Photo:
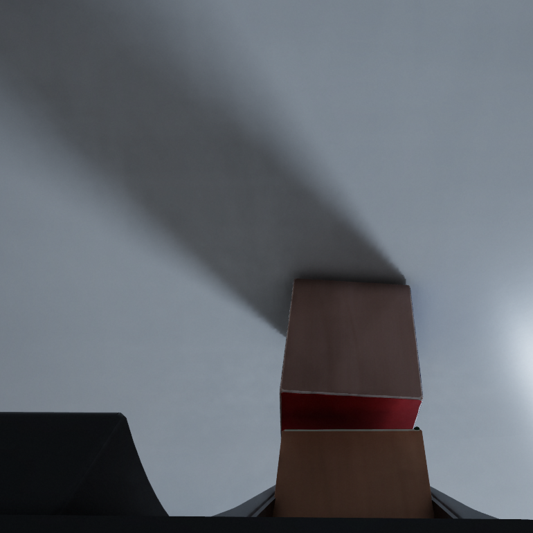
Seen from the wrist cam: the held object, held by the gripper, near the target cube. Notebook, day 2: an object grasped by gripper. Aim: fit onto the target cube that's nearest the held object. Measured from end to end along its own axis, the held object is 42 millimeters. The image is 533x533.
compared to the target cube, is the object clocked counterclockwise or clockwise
counterclockwise
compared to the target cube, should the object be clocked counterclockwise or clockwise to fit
clockwise
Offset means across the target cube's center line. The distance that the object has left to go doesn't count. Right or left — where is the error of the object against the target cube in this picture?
Right
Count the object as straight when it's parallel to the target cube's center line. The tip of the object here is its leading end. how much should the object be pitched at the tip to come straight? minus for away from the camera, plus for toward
+8°
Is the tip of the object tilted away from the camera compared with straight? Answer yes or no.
yes
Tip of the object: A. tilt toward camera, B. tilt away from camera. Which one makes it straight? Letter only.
A
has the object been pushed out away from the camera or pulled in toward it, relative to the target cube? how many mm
pushed out away from the camera, 5.8 mm
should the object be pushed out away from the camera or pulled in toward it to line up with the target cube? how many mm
pulled in toward the camera, 5.8 mm
